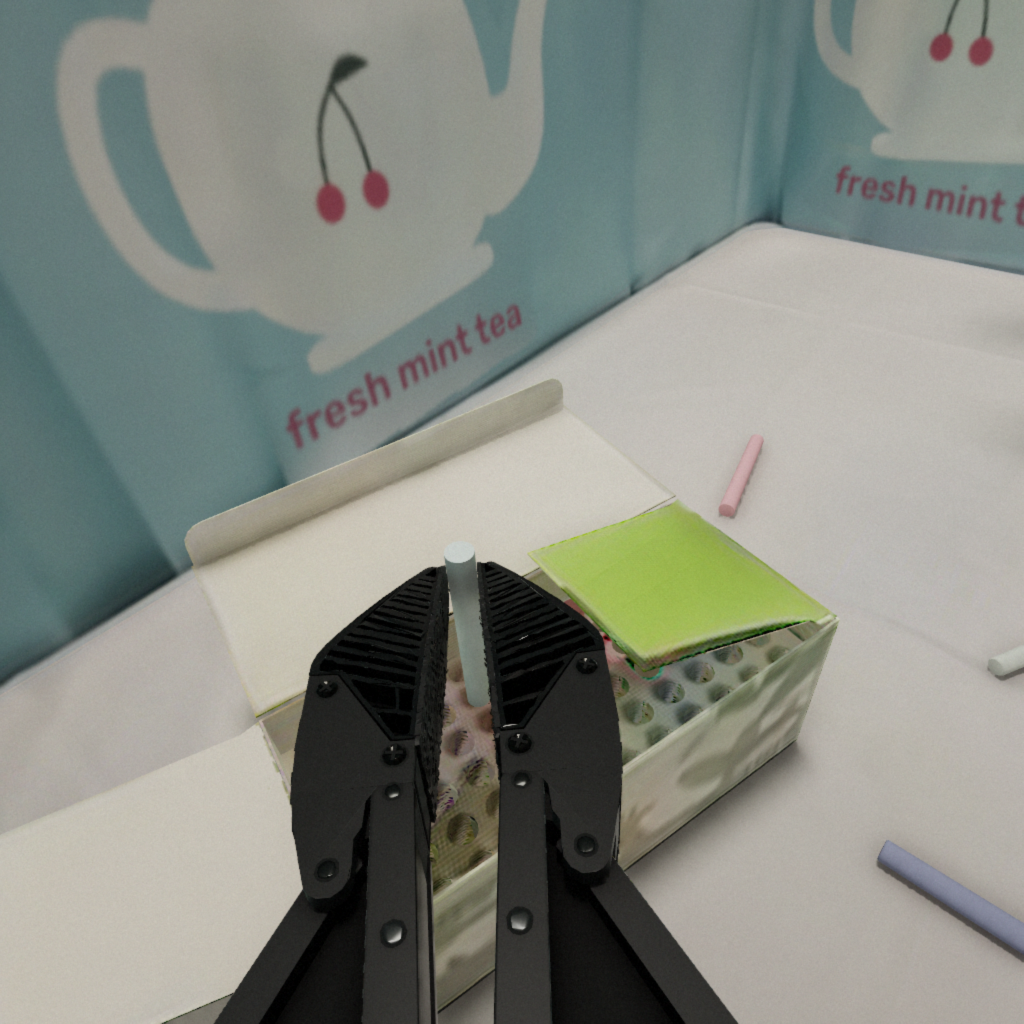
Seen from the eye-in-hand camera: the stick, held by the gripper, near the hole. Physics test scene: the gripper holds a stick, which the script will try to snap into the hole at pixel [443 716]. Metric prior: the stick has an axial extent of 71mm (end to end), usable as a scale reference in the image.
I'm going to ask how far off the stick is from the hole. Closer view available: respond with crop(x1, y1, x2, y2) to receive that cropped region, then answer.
crop(390, 610, 530, 750)
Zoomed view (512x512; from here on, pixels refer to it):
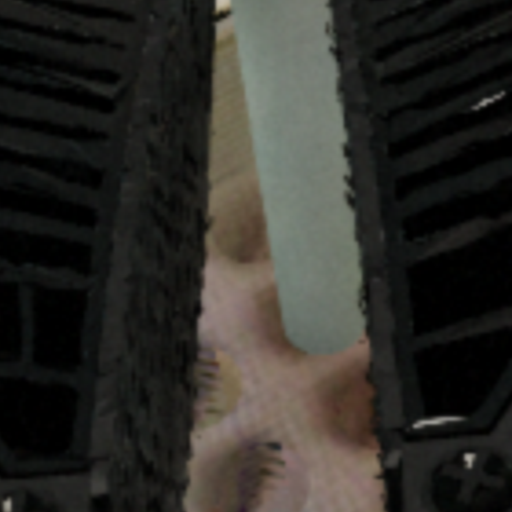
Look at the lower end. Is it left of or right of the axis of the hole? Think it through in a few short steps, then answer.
Lower end at (325, 321), hole at (195, 388)
Gap along the axis ≈ 0.6 mm
Pushed straight in, it lands at (326, 325)
Its miss has a component of 141.0 px right
Scale that way ≈ 10.83 px/mm
Offset = 141.0 / 10.83 = 13.0 mm
Final answer: right
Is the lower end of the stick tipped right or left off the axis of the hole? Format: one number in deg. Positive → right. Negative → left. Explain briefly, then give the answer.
Lower end at (325, 321)
30 mm back along its center line: (298, 122)
If it were straight, that would be at (288, 121)
The difference has a component of 9.2 px right
At about 11.67 px/mm, that's 9.2 / 11.67 = 0.8 mm
Its back end leans asin(0.8 / 30) = 2° that way, so its lower end points left
Final answer: -2
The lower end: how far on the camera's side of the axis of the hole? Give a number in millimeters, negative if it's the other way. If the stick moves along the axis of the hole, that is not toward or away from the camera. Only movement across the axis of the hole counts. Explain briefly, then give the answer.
Lower end at (325, 321), hole at (195, 388)
Gap along the axis ≈ 0.6 mm
Pushed straight in, it lands at (326, 325)
Its miss has a component of 29.5 px farther from the camera
Scale that way ≈ 9.16 px/mm
Offset = 29.5 / 9.16 = 3.2 mm
Final answer: -3.2
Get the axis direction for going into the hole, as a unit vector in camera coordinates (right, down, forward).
[0.08, 0.75, 0.66]
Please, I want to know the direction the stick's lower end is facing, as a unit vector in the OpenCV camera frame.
[0.05, 0.75, 0.66]
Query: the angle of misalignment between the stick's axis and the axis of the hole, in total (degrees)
2°
